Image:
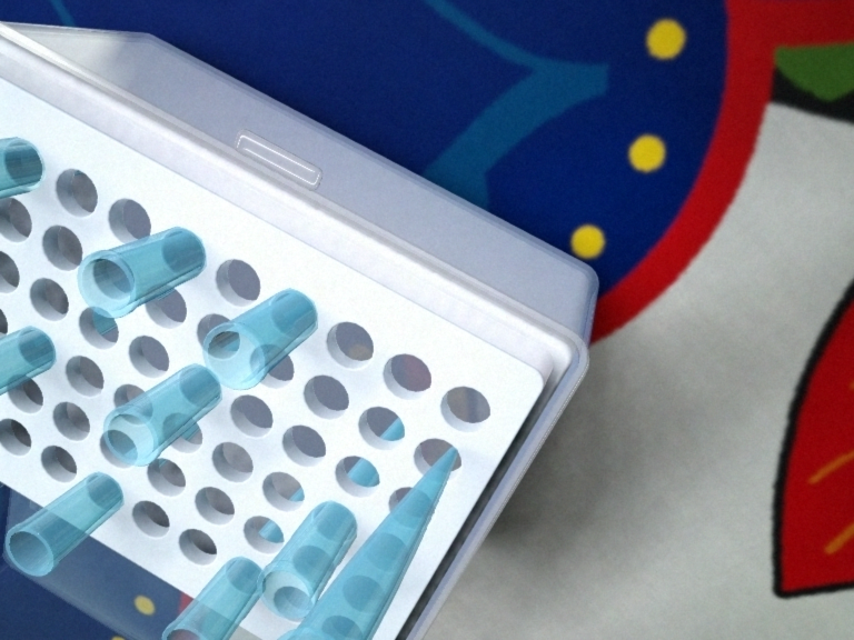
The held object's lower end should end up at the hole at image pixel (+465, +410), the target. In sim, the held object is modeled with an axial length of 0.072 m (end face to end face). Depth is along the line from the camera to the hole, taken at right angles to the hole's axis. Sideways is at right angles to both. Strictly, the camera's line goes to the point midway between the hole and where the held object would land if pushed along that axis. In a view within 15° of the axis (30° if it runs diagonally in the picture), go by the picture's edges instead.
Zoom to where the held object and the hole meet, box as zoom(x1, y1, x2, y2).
zoom(270, 310, 550, 590)
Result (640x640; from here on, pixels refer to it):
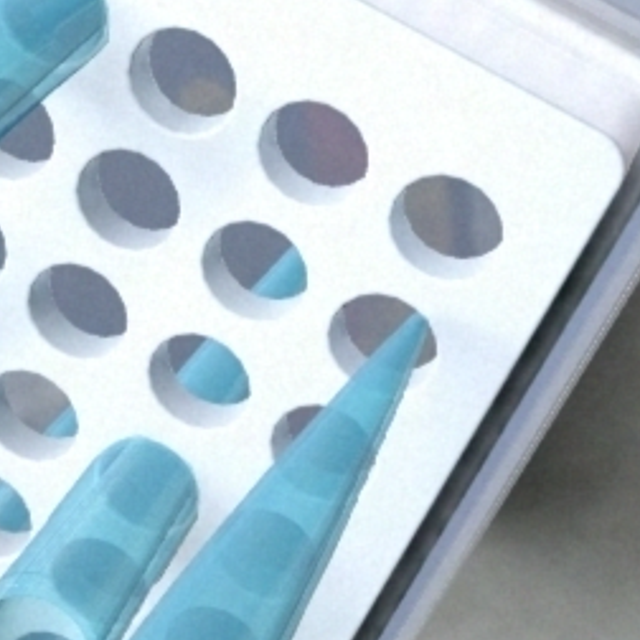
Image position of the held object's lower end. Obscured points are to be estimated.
(419, 323)
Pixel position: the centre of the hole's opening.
(445, 229)
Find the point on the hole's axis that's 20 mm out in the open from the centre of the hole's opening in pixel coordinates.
(368, 372)
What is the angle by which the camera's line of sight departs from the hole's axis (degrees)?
28°
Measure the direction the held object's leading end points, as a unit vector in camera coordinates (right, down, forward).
[0.29, -0.24, 0.93]
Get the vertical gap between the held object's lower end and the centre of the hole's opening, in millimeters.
2.4 mm
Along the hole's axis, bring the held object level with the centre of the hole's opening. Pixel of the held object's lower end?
(427, 306)
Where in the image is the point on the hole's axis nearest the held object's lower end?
(437, 244)
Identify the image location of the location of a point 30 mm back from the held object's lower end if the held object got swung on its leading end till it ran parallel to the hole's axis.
(284, 584)
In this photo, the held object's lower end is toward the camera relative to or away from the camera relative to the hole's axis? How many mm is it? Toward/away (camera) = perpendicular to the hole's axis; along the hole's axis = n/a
away, 6.0 mm
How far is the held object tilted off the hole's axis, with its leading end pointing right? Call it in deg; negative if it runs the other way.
3
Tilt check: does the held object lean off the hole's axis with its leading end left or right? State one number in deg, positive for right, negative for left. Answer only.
3
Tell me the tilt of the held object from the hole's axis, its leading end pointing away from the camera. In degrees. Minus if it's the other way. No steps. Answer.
3
